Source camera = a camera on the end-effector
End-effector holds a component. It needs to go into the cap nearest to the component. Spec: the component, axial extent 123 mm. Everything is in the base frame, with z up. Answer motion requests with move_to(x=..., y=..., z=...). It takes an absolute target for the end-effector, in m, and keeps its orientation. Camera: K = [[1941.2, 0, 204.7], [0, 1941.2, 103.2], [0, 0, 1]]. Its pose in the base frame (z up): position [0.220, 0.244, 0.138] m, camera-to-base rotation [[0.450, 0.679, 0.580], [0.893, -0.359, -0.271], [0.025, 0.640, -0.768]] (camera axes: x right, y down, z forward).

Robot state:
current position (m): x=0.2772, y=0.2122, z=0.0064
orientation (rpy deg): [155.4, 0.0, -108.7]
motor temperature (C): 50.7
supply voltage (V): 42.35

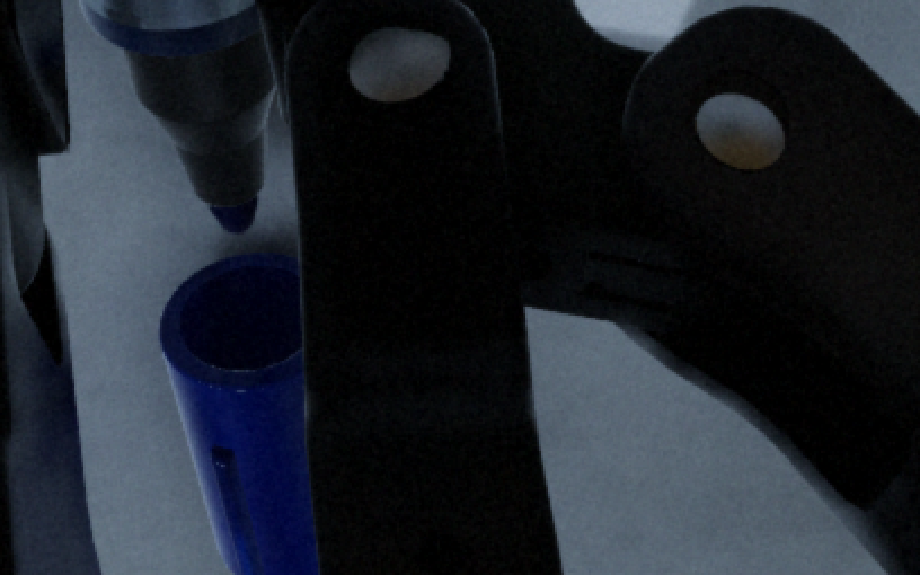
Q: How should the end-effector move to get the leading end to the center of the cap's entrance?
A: move_to(x=0.2858, y=0.2090, z=0.0088)

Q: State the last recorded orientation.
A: [155.4, 0.0, -108.7]

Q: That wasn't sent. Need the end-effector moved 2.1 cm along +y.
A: move_to(x=0.2772, y=0.2332, z=0.0064)
